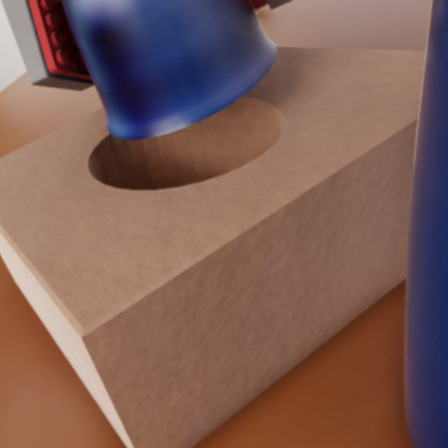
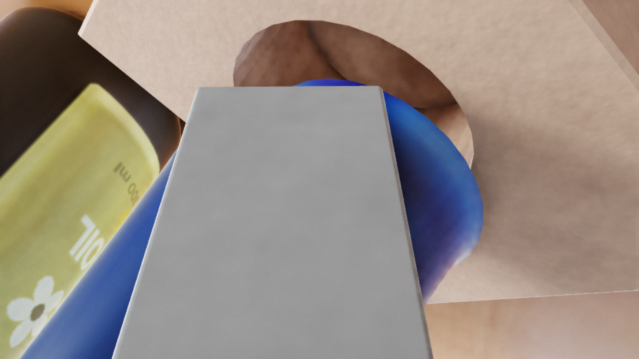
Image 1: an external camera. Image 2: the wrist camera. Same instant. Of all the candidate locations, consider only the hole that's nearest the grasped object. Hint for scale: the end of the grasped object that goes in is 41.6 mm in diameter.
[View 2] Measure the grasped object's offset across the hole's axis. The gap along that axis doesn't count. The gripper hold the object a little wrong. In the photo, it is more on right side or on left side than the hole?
Right side
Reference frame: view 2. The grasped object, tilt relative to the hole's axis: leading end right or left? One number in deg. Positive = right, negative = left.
9
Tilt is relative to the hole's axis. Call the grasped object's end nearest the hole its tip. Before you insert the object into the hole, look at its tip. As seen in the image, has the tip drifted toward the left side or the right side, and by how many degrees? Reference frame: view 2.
The right side, 9 degrees
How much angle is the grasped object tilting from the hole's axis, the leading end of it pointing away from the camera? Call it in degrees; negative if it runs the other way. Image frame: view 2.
7
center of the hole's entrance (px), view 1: (179, 137)
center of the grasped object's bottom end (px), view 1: (184, 85)
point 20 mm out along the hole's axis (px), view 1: (161, 52)
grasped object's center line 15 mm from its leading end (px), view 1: (159, 25)
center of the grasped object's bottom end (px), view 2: (362, 186)
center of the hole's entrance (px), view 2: (345, 128)
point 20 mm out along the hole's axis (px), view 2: (298, 215)
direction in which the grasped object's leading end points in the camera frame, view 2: [0.51, -0.61, 0.60]
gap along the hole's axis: 0.98 cm
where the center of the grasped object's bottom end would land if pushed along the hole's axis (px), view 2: (382, 145)
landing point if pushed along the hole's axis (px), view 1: (191, 123)
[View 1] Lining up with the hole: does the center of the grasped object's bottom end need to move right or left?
left
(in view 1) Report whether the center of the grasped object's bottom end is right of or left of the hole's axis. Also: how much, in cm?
right, 0.34 cm
